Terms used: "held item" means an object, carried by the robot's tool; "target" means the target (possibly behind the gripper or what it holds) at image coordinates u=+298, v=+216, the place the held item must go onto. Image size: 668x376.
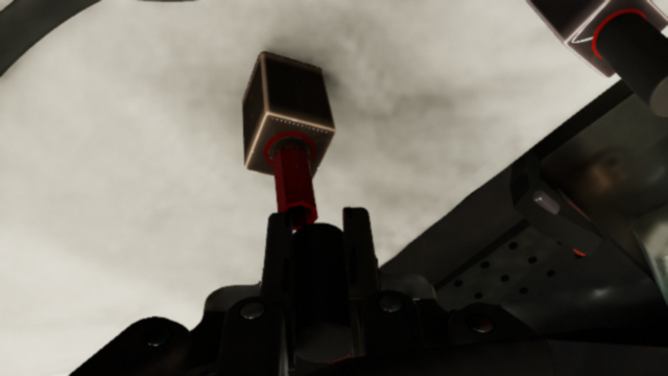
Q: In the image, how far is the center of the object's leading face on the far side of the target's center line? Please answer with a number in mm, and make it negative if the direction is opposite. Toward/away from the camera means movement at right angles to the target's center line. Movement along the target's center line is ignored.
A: -3
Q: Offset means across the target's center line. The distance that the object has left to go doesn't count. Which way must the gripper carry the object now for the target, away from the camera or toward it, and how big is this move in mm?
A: Away from the camera, 3 mm.
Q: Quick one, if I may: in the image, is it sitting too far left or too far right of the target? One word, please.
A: right
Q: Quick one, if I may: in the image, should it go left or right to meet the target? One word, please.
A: left
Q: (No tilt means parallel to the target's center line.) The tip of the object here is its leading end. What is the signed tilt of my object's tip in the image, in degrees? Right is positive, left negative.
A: 3°
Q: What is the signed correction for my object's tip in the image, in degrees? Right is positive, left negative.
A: -3°
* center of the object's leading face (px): (318, 242)
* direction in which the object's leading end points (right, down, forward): [-0.07, -0.64, 0.76]
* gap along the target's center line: 15 mm
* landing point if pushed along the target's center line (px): (312, 207)
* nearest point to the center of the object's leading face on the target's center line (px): (302, 252)
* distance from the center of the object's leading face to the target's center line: 6 mm
